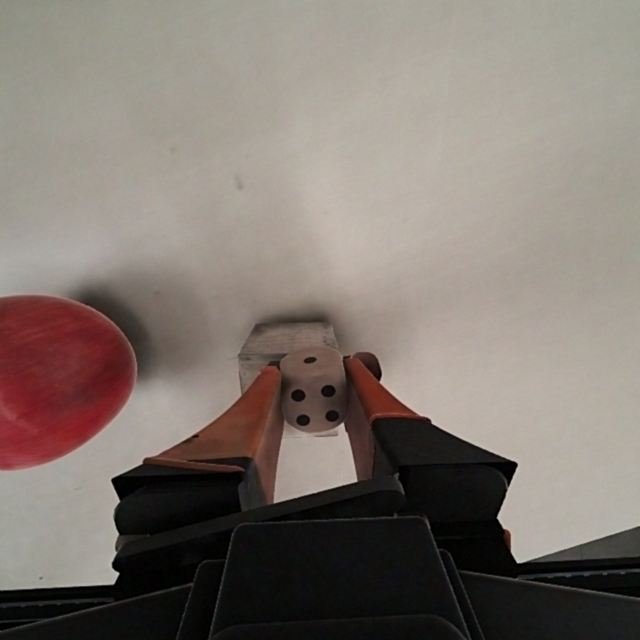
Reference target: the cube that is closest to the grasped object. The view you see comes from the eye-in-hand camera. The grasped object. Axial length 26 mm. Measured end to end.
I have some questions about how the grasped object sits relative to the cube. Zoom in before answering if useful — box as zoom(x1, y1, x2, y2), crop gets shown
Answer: zoom(190, 210, 480, 500)
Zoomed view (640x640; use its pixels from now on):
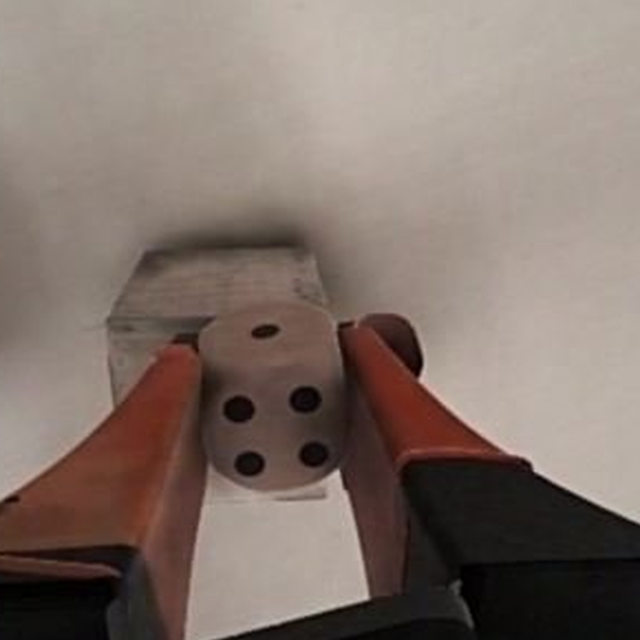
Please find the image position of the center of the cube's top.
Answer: (221, 416)
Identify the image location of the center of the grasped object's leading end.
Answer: (273, 356)
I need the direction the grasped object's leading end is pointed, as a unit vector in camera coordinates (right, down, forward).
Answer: [-0.04, -0.33, 0.94]
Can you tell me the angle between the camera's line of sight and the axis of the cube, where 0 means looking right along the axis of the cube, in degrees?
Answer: 33
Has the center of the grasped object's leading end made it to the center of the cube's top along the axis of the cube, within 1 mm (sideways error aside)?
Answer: yes
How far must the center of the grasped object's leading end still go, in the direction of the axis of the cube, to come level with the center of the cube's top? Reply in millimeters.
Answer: 1 mm
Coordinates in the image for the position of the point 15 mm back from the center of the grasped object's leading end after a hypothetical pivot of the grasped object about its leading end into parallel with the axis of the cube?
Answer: (276, 393)
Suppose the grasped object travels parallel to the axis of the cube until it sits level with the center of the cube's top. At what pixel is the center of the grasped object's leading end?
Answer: (273, 355)
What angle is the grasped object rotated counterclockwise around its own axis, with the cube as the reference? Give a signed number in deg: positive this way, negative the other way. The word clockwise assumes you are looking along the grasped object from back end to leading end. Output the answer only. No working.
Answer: 8
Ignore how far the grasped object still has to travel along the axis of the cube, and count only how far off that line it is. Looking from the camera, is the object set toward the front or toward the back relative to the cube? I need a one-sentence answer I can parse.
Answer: It is set toward the front.
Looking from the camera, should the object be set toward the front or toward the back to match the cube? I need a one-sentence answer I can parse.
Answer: It should be set toward the back.
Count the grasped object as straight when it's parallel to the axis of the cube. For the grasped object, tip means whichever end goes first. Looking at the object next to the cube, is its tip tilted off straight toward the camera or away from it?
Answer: Its tip is tilted off toward the camera.
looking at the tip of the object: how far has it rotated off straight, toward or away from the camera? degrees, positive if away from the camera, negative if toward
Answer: -2°
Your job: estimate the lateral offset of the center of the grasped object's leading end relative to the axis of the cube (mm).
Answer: 19
